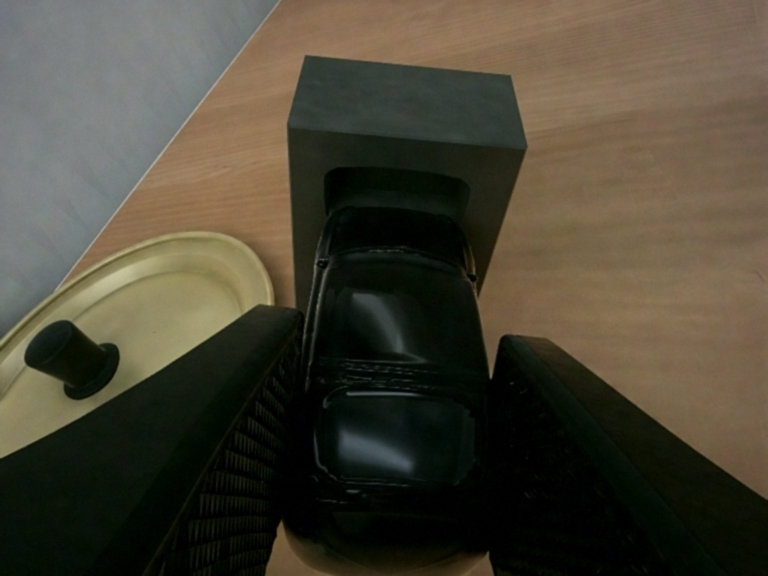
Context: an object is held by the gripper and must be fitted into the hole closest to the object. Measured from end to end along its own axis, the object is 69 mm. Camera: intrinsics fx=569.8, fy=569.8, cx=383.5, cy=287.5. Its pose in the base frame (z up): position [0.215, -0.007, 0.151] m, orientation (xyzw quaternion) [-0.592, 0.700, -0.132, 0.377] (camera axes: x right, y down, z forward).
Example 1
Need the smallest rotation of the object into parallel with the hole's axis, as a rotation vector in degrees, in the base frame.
[0, -5, -2]
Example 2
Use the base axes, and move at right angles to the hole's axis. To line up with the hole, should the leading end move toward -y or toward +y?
-y
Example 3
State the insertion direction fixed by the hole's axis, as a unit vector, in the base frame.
[1.00, -0.05, 0.00]
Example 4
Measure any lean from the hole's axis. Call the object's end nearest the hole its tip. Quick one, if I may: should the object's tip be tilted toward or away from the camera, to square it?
Toward
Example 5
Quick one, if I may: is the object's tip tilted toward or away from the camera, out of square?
Away
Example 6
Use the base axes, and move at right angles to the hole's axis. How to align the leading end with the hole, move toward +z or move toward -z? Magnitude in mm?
+z, 4.8 mm
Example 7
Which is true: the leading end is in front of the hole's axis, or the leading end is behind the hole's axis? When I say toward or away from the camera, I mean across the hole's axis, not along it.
Behind
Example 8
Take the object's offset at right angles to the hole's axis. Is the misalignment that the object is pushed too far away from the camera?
Yes
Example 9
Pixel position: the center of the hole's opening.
(396, 197)
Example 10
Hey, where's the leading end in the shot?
(394, 219)
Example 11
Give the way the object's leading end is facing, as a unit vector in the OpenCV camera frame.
[0.03, -0.68, 0.74]
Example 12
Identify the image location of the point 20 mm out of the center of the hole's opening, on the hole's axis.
(394, 270)
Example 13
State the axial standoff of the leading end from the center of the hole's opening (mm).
0.8 mm
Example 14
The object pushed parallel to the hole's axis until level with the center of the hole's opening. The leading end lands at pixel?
(394, 217)
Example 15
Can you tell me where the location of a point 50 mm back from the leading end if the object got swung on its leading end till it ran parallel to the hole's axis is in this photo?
(387, 450)
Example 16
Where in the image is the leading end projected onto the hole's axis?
(396, 199)
